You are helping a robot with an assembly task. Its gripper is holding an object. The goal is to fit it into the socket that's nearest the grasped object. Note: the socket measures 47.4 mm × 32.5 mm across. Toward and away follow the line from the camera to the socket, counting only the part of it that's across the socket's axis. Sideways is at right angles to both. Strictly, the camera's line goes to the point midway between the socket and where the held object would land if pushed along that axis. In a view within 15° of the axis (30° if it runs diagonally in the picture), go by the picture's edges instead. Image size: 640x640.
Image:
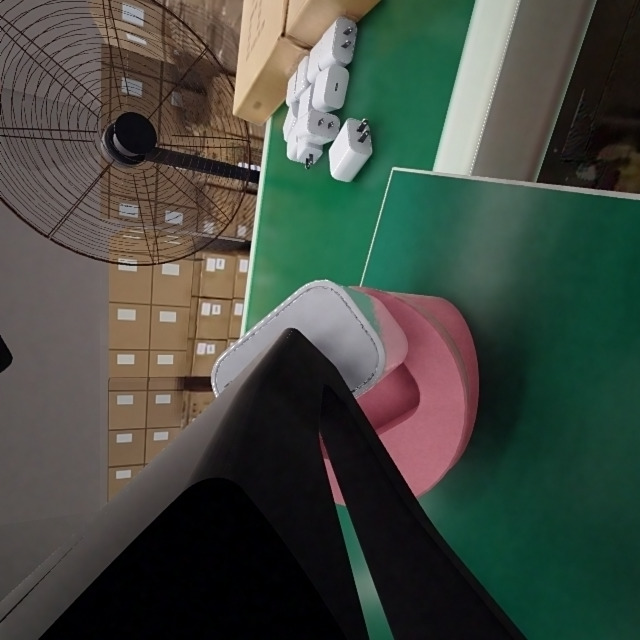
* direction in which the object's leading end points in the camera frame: [0.35, 0.01, 0.94]
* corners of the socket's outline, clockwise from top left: (276, 390), (375, 320), (432, 405), (320, 468)

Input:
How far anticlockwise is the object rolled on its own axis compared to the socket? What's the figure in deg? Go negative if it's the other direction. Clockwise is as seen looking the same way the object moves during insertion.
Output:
2

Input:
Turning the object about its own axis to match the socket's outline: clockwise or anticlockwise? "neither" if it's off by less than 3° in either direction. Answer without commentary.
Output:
neither

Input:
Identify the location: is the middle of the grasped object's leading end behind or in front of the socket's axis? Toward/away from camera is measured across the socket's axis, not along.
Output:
in front

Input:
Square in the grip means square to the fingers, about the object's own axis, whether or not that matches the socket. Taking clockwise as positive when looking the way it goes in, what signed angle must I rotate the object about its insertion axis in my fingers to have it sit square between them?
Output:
3°

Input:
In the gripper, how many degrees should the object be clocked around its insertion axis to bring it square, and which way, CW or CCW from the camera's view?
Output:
3° CW
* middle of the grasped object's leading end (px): (343, 354)
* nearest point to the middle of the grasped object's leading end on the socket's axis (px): (343, 399)
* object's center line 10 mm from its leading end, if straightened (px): (332, 357)
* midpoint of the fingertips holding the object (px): (281, 376)
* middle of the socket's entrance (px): (346, 397)
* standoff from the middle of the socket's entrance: 3.5 mm

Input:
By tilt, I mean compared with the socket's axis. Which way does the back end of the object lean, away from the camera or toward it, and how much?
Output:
Toward the camera, 4 degrees.

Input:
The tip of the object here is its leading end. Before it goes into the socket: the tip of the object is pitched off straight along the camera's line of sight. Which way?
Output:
Away from the lens
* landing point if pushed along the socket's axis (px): (346, 353)
